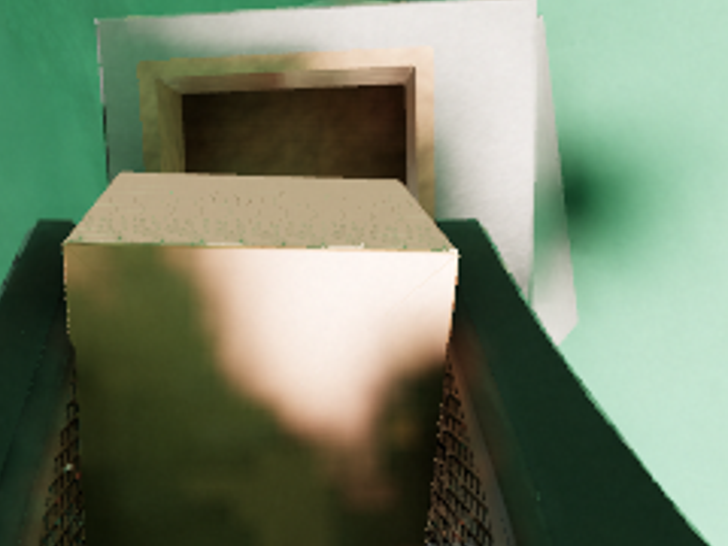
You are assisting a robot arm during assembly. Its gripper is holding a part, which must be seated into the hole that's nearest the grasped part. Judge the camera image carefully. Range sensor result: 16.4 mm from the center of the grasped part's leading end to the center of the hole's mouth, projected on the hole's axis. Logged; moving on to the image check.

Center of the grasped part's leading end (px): (258, 304)
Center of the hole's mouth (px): (289, 200)
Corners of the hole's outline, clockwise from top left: (155, 77), (416, 64), (418, 318), (171, 325)
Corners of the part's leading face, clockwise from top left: (118, 171), (401, 179), (380, 421), (128, 417)
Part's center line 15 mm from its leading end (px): (258, 353)
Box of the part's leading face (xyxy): [118, 171, 401, 421]
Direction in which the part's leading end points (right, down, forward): [-0.04, -0.39, 0.92]
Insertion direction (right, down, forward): [0.06, -0.19, 0.98]
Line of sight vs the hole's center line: 3 degrees
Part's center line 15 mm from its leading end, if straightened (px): (243, 323)
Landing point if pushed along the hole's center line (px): (269, 289)
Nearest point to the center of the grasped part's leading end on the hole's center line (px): (280, 200)
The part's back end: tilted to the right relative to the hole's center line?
Yes
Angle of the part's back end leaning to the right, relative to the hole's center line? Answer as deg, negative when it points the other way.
5
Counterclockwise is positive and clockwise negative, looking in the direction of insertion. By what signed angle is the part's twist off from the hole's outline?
-4°
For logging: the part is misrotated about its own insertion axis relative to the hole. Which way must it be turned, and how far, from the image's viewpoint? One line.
counterclockwise 4 degrees
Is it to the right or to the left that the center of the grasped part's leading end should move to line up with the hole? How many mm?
Right, 3 mm
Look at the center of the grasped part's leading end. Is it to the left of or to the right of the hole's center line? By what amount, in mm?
Left, 3 mm
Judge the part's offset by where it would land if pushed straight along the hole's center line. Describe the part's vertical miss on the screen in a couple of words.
Too far down
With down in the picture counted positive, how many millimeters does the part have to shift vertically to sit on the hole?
-12 mm
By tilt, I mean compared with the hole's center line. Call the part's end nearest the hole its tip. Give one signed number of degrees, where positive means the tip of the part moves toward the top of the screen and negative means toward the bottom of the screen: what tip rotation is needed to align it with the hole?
-12
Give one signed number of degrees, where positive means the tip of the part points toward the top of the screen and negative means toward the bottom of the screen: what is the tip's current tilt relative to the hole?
12
